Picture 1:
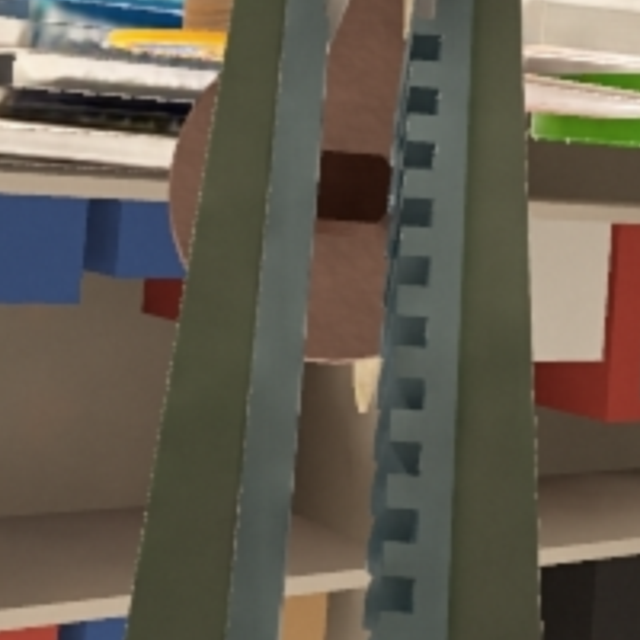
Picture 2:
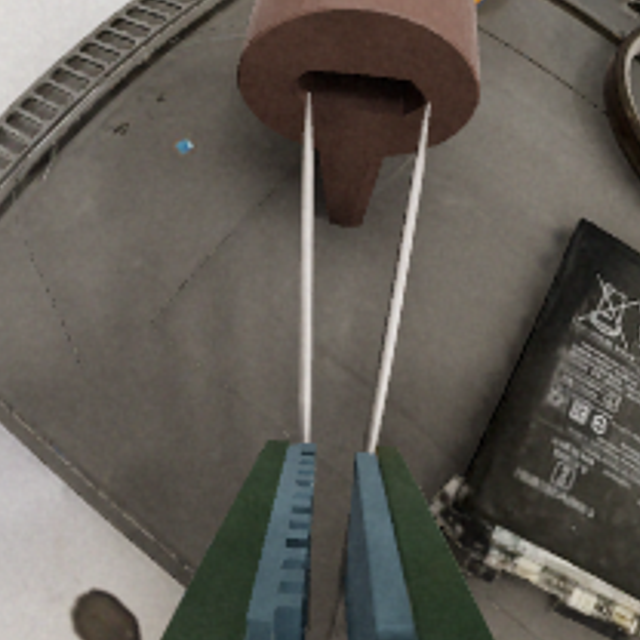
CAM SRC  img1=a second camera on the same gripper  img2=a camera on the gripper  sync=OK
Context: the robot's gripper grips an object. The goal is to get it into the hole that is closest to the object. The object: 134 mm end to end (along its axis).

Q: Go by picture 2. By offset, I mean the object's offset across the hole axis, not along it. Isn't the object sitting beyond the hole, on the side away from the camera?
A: No
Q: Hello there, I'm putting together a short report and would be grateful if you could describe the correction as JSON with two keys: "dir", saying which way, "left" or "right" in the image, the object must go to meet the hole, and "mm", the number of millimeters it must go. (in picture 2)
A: {"dir": "left", "mm": 1.8}
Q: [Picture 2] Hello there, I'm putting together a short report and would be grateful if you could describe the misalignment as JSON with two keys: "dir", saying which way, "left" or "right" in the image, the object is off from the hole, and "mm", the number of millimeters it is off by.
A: {"dir": "right", "mm": 1.8}
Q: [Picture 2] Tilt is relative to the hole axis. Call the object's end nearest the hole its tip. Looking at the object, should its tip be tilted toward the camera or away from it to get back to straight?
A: away
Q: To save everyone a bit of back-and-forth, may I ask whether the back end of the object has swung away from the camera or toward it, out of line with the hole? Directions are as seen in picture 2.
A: Away
